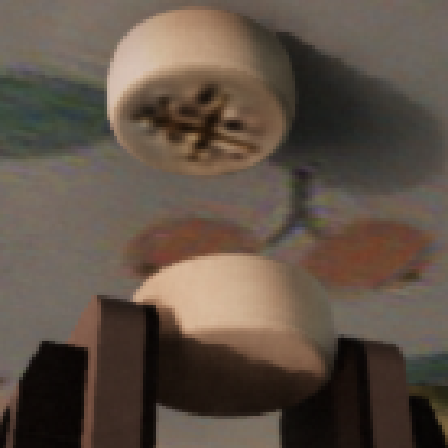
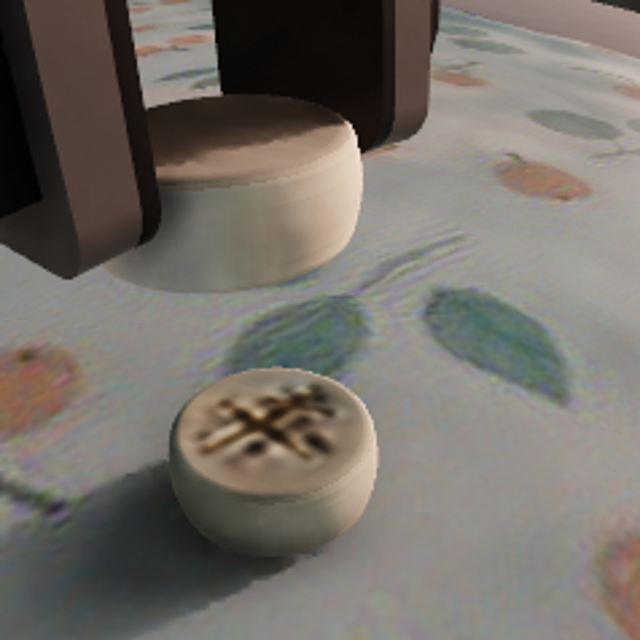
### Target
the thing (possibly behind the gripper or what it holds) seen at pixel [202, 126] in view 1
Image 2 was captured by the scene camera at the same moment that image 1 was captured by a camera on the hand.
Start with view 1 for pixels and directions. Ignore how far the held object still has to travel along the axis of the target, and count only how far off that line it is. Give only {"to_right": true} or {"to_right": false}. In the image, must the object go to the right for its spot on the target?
{"to_right": false}

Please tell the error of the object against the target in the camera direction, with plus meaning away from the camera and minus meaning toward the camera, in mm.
+2 mm

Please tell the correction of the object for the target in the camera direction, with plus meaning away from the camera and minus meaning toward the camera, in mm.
-2 mm

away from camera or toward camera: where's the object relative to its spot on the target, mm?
away from camera, 2 mm
